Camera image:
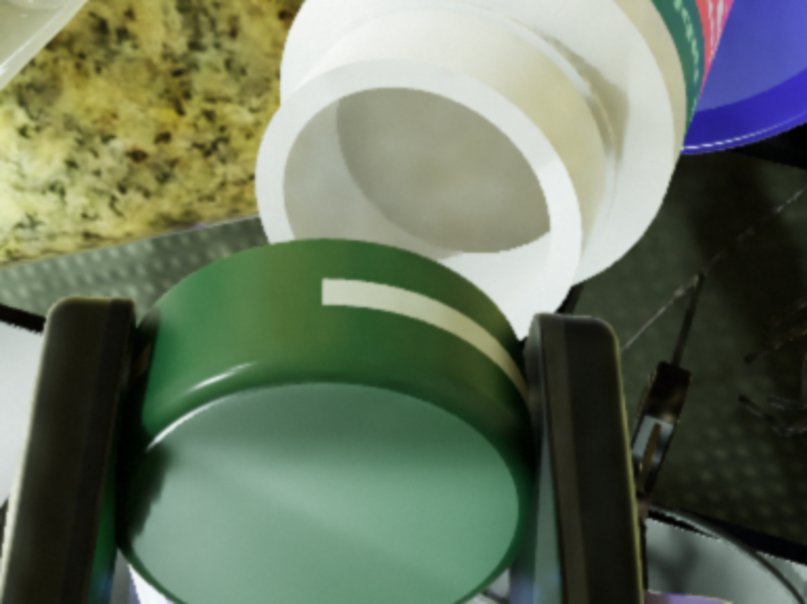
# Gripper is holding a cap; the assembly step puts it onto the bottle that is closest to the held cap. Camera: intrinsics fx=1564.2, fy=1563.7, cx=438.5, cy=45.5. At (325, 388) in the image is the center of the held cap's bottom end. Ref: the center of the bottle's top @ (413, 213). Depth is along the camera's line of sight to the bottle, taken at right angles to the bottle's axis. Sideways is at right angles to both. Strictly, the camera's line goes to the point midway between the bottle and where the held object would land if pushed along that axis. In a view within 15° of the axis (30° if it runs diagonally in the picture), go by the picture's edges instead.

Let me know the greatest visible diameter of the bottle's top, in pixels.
343 px
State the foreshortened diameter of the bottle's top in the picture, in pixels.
276 px
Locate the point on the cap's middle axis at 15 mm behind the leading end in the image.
(323, 517)
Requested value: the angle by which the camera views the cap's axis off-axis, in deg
47°
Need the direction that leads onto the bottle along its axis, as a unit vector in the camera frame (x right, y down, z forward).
[0.30, -0.41, 0.86]
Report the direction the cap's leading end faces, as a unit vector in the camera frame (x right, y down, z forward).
[-0.05, -0.57, 0.82]
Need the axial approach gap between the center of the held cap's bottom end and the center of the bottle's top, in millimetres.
28.2 mm
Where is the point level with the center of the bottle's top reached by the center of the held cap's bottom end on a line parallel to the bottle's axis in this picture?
(417, 236)
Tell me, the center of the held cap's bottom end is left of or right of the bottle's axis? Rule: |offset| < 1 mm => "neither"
Right
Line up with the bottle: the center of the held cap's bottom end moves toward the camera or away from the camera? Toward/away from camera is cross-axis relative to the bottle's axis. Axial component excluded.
Toward
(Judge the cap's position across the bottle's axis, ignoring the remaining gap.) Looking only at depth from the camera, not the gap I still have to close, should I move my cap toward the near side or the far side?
Toward the near side.
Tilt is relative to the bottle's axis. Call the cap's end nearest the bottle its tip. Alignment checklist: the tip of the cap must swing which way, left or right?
right
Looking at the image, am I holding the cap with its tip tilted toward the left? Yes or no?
Yes
